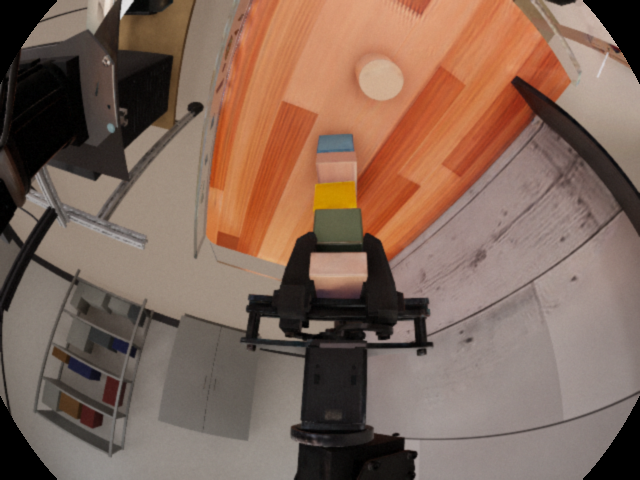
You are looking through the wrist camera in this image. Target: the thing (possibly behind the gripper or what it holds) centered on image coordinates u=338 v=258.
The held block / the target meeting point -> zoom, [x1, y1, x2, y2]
[280, 200, 380, 300]
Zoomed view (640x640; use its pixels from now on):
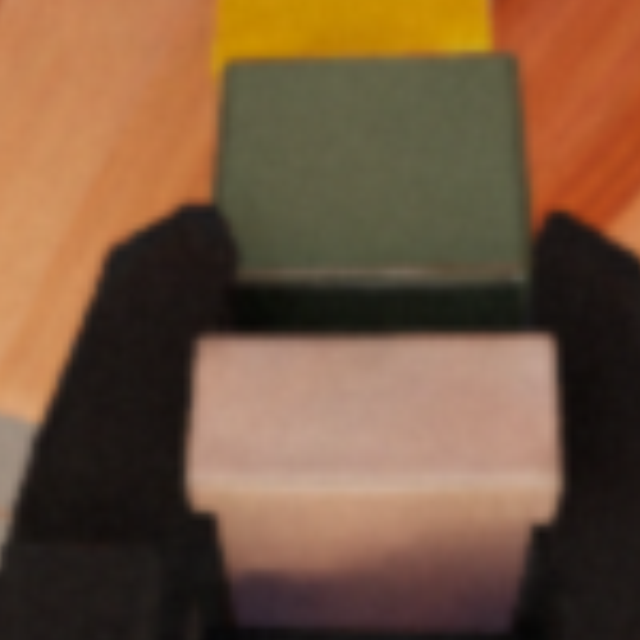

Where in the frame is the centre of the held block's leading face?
(378, 421)

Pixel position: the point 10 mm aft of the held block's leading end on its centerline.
(376, 519)

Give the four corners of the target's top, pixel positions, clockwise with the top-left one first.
(200, 282), (539, 276), (526, 451), (236, 455)

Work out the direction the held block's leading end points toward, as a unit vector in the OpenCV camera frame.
[0.06, -0.79, 0.60]

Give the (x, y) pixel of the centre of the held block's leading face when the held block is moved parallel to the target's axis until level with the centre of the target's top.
(379, 345)

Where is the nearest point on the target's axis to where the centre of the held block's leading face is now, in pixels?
(374, 449)

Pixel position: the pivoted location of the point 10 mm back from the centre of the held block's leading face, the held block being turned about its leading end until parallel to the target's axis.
(376, 518)

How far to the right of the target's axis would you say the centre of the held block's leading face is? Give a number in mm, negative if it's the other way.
0

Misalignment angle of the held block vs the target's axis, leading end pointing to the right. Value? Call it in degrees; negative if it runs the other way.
0

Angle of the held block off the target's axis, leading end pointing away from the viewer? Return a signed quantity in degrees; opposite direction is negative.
-1

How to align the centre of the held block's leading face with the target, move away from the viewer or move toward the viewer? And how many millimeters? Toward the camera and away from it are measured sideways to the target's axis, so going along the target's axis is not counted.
away, 5 mm

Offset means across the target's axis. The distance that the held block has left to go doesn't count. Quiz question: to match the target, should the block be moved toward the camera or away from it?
Away from it
